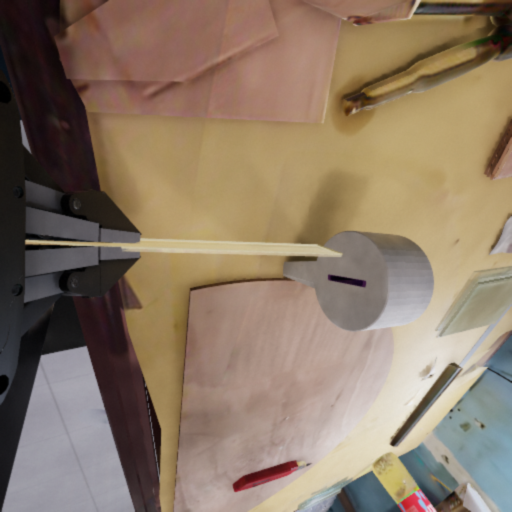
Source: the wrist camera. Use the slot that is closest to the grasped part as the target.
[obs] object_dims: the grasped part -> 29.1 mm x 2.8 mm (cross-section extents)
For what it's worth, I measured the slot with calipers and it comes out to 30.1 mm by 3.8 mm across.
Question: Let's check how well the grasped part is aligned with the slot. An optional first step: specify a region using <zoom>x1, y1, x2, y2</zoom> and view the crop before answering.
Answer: <zoom>180, 160, 400, 380</zoom>
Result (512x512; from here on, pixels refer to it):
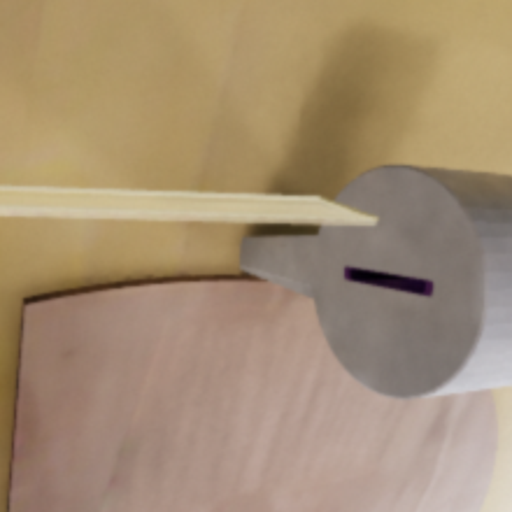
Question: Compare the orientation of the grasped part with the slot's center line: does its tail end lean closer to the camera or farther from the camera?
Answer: Farther
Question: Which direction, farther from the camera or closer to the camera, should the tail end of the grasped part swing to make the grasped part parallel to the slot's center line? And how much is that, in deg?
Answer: 11° closer
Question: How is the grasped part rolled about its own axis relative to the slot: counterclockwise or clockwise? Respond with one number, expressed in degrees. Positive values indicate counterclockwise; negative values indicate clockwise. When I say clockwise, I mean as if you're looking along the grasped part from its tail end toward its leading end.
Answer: -10
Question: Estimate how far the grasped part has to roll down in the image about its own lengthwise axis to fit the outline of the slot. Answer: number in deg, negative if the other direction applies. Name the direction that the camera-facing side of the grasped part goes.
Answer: -10
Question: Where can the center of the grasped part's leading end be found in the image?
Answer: (351, 210)
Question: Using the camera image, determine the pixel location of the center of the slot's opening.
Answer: (385, 280)
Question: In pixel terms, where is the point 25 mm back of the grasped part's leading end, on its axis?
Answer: (271, 207)
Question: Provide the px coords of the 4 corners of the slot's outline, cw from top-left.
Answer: (350, 267), (425, 281), (425, 294), (349, 279)
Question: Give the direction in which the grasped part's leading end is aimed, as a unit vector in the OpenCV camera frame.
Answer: [0.96, 0.02, 0.28]
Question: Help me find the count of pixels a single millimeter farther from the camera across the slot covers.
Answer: 2.5
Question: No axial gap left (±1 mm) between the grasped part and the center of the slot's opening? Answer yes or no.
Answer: No
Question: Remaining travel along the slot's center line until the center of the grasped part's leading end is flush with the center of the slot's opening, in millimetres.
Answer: 13.3 mm
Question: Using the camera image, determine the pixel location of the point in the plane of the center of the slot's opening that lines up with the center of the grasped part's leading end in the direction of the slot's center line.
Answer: (385, 211)
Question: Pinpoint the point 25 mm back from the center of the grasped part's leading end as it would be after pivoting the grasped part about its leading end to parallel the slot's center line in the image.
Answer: (280, 207)
